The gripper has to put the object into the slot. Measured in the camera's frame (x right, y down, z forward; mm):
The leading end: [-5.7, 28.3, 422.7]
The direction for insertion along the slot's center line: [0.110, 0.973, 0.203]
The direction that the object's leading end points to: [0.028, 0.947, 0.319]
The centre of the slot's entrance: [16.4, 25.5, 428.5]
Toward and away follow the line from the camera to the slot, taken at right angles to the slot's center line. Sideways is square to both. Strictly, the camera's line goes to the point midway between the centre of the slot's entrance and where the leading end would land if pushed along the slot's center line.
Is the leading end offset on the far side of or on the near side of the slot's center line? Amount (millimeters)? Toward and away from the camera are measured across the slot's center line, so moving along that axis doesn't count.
Near side, 5.9 mm
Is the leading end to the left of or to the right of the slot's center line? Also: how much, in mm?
Left, 22.2 mm
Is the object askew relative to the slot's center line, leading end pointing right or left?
Left
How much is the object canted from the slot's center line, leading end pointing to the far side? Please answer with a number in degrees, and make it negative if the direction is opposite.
7
